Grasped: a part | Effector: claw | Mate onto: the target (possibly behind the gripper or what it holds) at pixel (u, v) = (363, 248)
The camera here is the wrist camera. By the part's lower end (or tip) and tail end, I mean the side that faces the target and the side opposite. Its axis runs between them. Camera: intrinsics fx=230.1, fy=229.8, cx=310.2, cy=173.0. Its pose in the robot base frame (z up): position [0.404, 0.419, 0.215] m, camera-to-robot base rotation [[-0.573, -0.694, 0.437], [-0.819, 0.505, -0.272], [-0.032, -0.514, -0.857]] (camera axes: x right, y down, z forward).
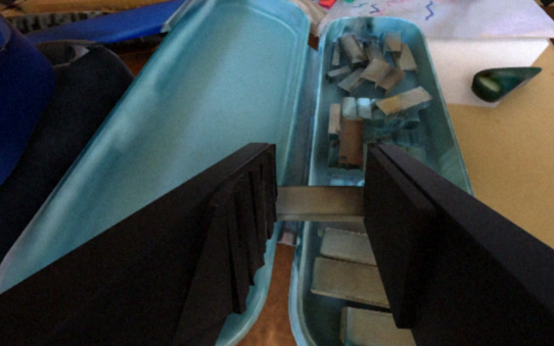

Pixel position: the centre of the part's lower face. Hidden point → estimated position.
[319, 206]
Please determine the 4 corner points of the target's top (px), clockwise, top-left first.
[323, 226], [407, 240], [408, 272], [318, 255]
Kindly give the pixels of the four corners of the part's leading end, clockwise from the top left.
[279, 192], [360, 193], [363, 221], [276, 220]
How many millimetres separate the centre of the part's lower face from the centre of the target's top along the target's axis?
7.3 mm
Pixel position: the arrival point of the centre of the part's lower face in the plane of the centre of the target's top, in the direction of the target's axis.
[319, 213]
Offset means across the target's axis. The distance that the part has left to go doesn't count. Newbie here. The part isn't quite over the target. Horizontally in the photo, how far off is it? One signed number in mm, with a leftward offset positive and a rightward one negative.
+20.2 mm
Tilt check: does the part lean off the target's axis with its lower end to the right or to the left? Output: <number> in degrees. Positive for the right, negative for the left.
0
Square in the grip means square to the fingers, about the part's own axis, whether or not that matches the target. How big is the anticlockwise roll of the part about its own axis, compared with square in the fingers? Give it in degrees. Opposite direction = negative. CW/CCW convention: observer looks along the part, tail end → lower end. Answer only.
1
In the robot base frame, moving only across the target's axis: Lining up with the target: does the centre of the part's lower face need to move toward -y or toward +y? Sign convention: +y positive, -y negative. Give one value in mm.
-5.4
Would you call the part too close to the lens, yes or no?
No
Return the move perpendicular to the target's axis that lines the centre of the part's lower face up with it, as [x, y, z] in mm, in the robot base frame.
[-21.3, -5.4, 0.0]
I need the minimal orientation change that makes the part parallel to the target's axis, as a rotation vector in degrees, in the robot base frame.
[0, 0, 0]
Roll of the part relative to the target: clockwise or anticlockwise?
Anticlockwise
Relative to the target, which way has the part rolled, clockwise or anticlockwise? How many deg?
9° anticlockwise
